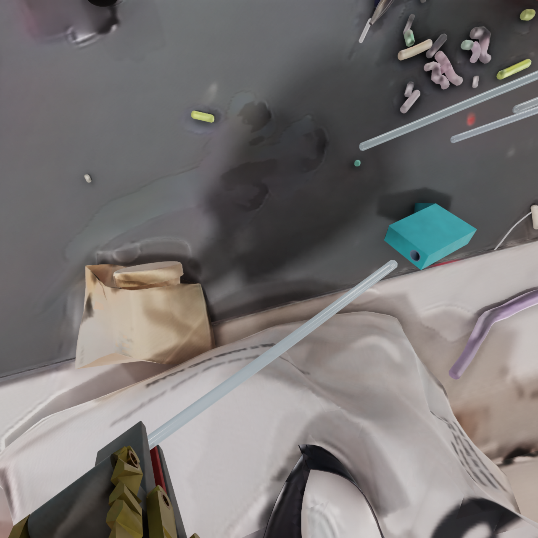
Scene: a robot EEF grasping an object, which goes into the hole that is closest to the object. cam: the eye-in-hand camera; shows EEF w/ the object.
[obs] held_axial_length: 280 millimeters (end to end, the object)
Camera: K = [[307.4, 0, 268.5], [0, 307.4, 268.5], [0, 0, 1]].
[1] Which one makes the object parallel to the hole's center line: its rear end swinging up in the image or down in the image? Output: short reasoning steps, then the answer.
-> Leading end at [395, 262]
50 mm back along its center line: [346, 299]
If it were straight, that would be at [341, 291]
The difference has a component of 9.5 px down in the image
At about 1.51 px/mm, that's 9.5 / 1.51 = 6.3 mm
Its rear end leans asin(6.3 / 50) = 7° that way, so its leading end points up in the image
Final answer: up

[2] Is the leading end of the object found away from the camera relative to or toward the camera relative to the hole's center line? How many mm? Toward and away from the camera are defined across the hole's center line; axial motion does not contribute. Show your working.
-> Leading end at [395, 262], hole at [415, 255]
Gap along the axis ≈ 16.9 mm
Pushed straight in, it lands at [411, 253]
Its miss has a component of 1.7 px away from the camera
Scale that way ≈ 0.99 px/mm
Offset = 1.7 / 0.99 = 1.7 mm
Final answer: away, 1.7 mm
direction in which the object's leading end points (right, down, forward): [0.80, -0.50, 0.34]
